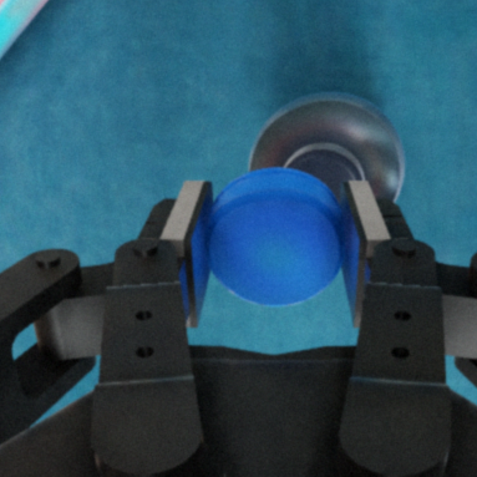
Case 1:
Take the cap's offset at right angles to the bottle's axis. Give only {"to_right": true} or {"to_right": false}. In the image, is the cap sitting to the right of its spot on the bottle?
{"to_right": false}

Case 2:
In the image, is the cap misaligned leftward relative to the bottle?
Yes

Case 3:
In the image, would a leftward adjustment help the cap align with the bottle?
No

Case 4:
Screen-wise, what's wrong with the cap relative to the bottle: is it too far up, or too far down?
It's too far down on the screen.

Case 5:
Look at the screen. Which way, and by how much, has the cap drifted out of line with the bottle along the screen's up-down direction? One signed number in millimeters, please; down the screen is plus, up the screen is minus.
+1.5 mm

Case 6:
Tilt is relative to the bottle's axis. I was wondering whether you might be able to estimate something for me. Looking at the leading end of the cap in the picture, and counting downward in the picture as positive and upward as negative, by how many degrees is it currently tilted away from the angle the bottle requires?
-13°

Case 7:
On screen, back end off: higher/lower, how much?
Lower, 13°

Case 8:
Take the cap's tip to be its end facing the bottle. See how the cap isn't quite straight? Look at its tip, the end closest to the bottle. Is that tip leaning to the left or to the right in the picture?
Left

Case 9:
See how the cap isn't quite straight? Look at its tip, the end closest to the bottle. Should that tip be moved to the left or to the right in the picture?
Right

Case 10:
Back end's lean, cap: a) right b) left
a
